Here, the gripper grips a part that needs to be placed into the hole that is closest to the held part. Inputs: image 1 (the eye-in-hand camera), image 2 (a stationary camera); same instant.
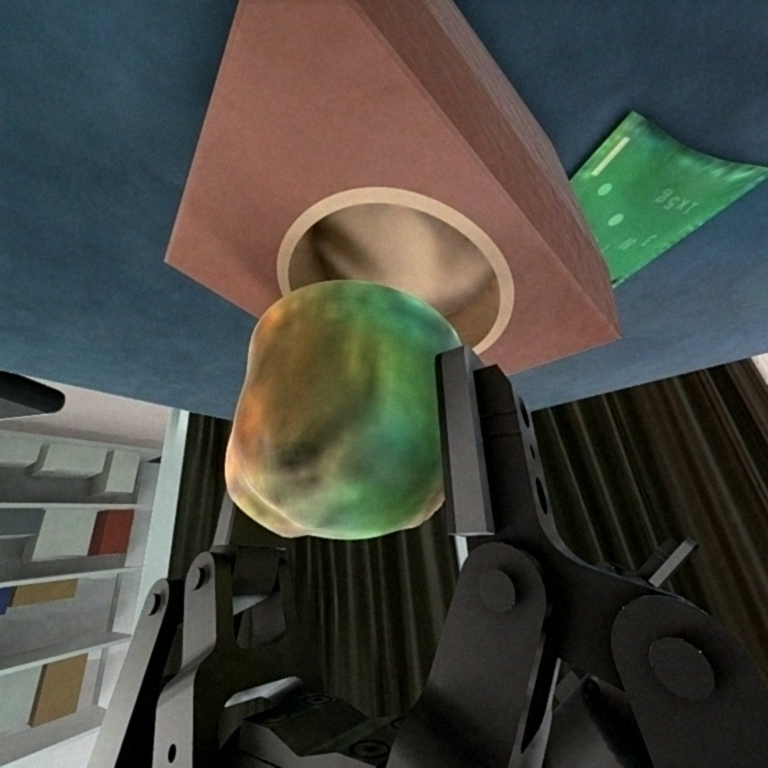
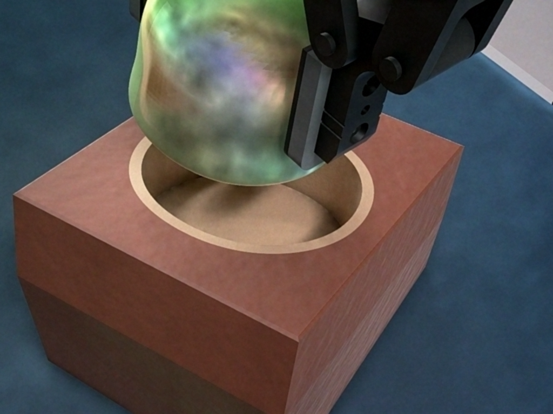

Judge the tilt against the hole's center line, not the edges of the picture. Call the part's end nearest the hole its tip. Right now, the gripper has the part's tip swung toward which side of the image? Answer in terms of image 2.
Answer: Left

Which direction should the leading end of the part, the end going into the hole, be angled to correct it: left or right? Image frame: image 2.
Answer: right

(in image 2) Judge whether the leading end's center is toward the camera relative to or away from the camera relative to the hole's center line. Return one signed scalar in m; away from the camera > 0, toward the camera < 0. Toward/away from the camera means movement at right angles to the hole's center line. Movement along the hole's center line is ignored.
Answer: +0.0046

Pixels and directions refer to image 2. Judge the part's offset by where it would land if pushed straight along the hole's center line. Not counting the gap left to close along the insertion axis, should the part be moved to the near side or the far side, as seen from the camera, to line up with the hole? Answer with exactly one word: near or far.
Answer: near

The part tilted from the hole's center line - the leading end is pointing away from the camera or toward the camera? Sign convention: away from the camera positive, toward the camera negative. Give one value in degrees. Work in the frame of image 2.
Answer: +8

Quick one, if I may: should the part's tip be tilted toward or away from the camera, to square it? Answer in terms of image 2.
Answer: Toward

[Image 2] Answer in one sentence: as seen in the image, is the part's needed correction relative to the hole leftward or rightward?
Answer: Its needed correction is rightward.
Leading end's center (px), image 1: (358, 356)
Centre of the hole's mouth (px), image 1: (389, 306)
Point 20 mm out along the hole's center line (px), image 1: (374, 357)
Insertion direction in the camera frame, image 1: [0.21, -0.84, 0.50]
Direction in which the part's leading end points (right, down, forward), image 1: [0.06, -0.83, 0.55]
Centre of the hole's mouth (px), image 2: (253, 174)
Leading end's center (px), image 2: (236, 115)
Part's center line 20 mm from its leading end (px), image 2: (248, 60)
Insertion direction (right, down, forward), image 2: [-0.13, 0.79, 0.60]
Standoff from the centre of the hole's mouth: 0.0167 m
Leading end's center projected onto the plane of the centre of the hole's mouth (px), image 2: (230, 162)
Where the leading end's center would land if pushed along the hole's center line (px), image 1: (371, 315)

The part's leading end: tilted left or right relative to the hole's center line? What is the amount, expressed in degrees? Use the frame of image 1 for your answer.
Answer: 8 deg left

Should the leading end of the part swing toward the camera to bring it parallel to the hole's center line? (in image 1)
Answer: Yes

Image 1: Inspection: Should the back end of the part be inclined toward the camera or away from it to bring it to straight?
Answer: The back end should be inclined 4° away from the camera.

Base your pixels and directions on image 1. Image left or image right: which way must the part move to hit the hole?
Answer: Image right

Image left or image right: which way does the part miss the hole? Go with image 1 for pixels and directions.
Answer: Image left
